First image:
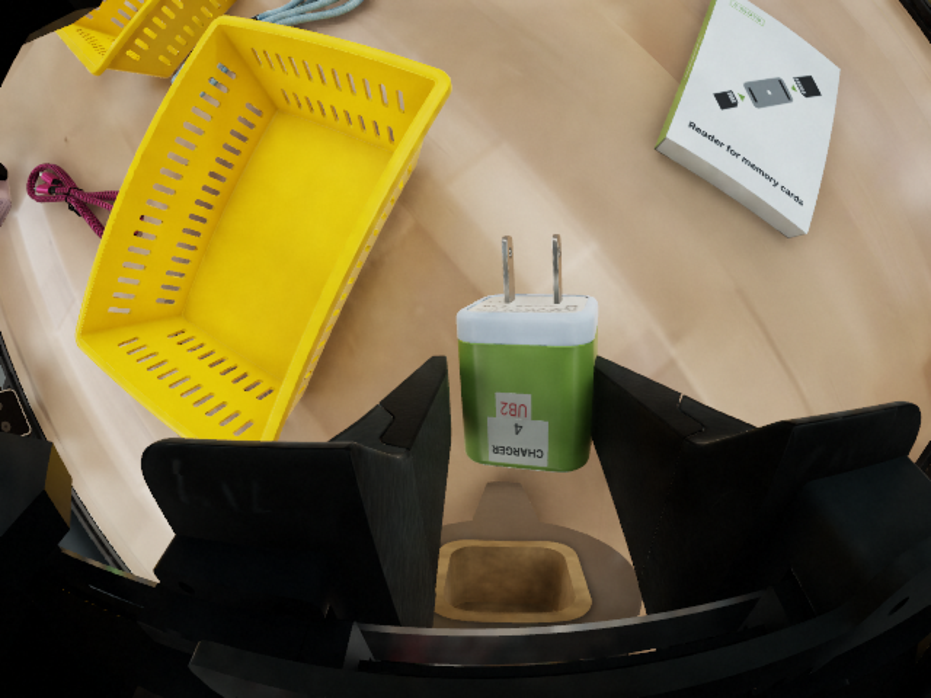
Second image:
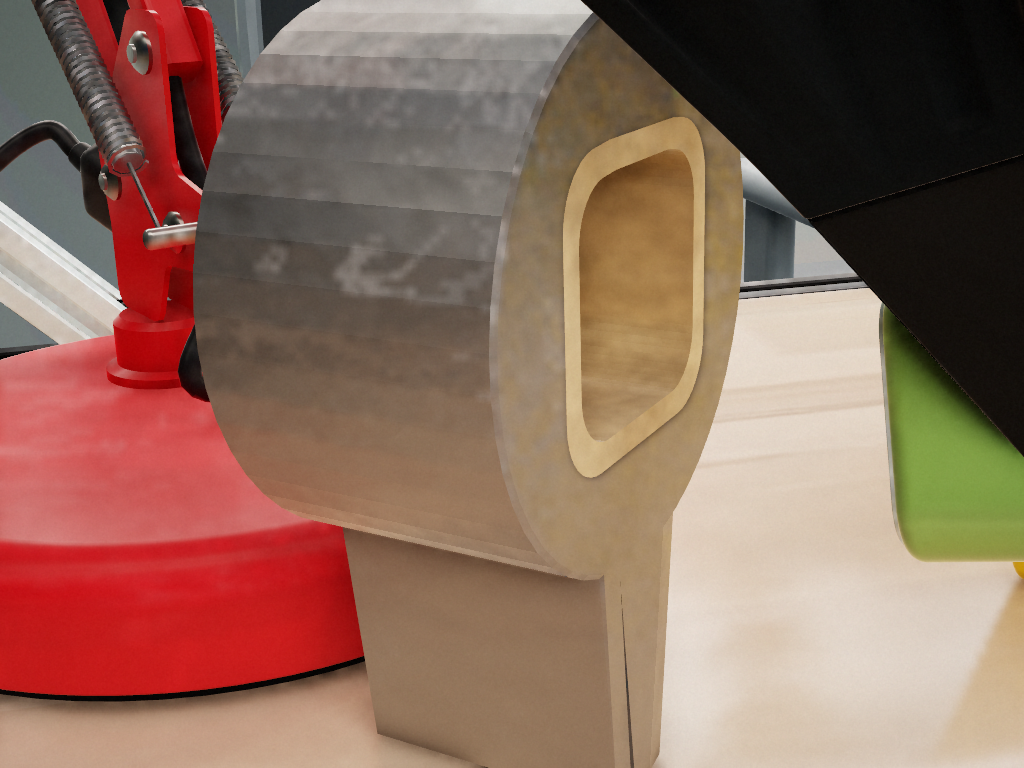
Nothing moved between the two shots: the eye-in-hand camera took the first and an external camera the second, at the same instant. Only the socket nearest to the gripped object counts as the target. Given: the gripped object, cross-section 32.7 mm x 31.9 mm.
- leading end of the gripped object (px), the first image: (532, 444)
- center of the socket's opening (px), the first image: (508, 576)
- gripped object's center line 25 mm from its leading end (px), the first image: (532, 357)
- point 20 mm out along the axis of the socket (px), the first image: (513, 515)
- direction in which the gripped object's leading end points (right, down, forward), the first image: [0.06, 0.96, 0.26]
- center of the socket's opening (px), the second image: (641, 292)
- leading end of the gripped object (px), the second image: (914, 416)
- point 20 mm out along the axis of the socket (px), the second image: (789, 308)
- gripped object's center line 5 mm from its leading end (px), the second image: (958, 414)
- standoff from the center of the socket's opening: 37 mm
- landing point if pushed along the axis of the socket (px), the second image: (625, 375)
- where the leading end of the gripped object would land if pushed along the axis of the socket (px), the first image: (524, 558)
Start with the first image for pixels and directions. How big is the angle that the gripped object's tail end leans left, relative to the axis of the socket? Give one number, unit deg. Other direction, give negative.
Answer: 3
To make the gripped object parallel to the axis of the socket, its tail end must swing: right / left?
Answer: right
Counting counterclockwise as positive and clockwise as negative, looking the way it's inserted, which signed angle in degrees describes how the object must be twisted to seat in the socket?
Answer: 16°
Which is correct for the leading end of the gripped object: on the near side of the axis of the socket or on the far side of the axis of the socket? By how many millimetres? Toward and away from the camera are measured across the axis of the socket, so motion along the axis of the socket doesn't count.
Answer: far side, 10 mm
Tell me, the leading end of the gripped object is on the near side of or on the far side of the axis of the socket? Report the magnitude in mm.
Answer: far side, 10 mm
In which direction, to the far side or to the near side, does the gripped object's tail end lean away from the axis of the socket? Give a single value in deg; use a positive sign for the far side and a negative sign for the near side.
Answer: -11
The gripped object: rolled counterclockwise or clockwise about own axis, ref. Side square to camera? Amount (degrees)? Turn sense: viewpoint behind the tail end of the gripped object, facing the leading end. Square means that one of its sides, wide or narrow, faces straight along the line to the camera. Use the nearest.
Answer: clockwise, 11°
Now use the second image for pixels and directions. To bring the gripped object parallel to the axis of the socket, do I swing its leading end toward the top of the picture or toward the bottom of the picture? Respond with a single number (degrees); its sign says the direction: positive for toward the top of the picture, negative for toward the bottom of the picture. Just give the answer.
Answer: 12
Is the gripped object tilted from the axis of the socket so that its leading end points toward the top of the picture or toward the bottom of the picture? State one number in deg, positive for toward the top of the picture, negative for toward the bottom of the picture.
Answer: -12
